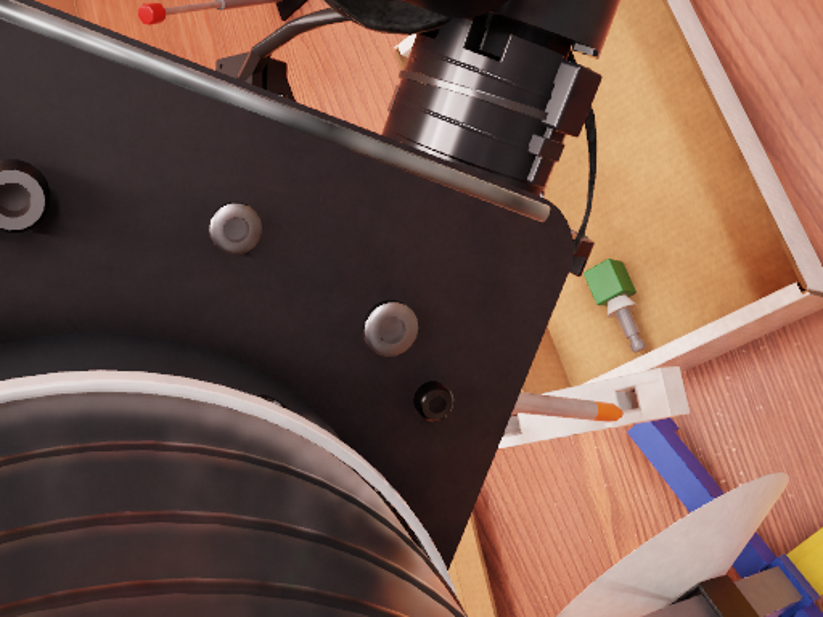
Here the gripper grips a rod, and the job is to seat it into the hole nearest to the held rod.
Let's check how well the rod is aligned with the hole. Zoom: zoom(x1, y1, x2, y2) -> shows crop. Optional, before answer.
zoom(520, 310, 690, 480)
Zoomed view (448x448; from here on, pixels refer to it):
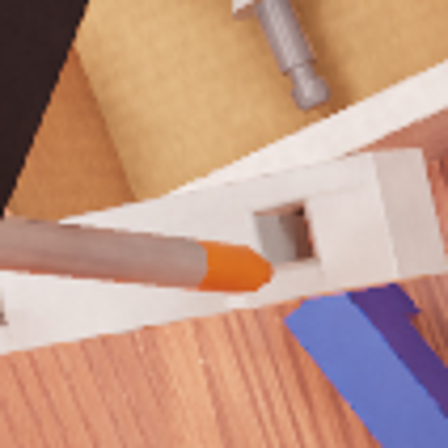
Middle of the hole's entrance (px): (282, 237)
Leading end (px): (264, 272)
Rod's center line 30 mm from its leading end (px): (92, 253)
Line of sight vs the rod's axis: 34°
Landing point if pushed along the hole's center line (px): (282, 271)
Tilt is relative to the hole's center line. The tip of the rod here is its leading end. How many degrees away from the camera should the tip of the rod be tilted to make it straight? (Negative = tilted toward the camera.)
8°
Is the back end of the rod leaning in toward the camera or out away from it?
away
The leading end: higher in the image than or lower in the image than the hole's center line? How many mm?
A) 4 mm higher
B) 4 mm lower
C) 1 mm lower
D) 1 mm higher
B
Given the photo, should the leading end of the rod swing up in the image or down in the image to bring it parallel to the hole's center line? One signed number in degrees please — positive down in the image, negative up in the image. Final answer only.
-6
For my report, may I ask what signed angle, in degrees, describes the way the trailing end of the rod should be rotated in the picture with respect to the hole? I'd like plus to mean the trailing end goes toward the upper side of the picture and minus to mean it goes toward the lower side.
-6°
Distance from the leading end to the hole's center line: 4 mm
